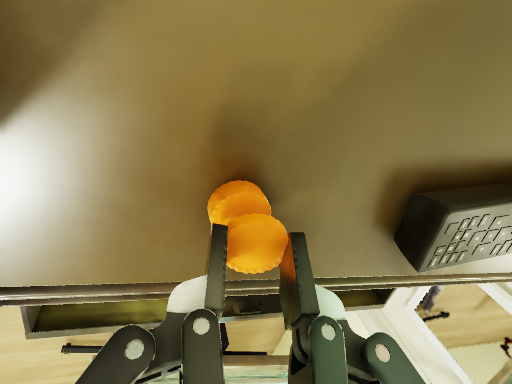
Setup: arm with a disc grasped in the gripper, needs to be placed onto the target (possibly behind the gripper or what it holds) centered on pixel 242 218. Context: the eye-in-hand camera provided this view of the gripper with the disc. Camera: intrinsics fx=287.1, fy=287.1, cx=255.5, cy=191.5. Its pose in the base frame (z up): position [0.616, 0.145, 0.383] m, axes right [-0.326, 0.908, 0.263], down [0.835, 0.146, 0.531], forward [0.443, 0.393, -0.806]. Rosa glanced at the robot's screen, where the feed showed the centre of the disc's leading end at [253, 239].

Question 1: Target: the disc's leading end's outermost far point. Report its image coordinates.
[261, 262]

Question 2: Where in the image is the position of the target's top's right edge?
[271, 207]

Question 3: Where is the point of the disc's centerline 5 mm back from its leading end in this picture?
[254, 247]

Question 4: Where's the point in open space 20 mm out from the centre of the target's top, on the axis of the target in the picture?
[251, 244]

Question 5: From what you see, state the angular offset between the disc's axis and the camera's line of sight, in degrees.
42°

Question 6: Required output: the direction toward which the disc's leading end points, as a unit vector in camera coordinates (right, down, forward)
[-0.09, -0.54, 0.84]

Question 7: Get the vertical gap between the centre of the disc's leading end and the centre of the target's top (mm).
16.4 mm

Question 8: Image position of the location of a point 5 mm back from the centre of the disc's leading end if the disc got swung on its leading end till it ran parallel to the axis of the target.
[256, 247]

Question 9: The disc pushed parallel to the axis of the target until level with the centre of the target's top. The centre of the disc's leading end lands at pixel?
[245, 218]

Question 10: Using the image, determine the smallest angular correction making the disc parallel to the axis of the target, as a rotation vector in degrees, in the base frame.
[-10, -3, 0]

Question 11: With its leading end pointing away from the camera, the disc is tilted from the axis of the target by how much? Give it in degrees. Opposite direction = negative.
3

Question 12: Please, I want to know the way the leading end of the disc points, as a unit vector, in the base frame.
[-0.05, 0.17, -0.98]

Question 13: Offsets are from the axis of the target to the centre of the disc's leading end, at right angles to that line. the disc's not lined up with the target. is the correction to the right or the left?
to the left

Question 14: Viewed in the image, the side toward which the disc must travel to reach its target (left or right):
Left

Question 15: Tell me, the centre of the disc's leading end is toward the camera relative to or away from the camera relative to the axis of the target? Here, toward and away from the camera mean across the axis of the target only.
away

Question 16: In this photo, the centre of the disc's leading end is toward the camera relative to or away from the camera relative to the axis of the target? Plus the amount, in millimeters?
away, 1.1 mm

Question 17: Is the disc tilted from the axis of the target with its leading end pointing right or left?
right

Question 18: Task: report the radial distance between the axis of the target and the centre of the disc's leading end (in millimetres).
1.9 mm
